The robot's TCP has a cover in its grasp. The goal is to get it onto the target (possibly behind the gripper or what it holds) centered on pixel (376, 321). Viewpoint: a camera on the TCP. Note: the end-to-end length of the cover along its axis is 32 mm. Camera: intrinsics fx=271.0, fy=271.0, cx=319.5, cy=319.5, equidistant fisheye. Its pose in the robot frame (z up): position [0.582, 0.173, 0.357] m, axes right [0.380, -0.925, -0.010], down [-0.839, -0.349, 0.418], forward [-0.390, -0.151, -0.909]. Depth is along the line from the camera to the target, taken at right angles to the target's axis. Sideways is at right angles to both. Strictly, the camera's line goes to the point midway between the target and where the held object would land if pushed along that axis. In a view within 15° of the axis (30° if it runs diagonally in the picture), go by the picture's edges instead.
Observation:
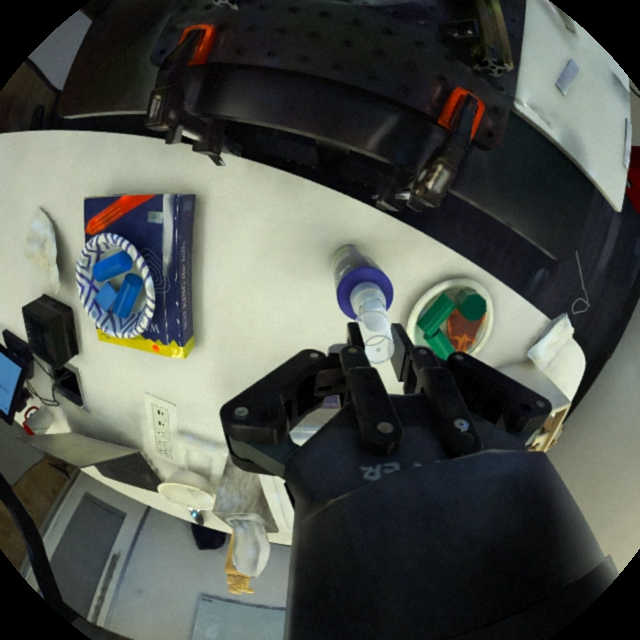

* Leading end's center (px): (370, 328)
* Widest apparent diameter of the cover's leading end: 38 px
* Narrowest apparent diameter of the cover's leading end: 34 px
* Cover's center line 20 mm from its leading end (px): (375, 341)
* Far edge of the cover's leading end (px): (376, 344)
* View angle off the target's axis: 27°
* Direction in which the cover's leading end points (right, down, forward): [0.03, -0.36, 0.93]
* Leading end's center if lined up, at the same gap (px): (377, 323)
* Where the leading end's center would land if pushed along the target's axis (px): (369, 325)

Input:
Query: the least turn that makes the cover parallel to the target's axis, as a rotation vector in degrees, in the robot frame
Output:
[2, -3, 0]

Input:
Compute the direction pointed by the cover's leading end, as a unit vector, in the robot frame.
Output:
[-0.05, -0.04, -1.00]

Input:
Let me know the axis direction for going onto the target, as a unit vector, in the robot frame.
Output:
[0.00, 0.00, -1.00]

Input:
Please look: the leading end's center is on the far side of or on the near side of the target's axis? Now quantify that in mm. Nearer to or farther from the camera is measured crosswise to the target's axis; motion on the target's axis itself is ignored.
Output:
1.5 mm to the far side
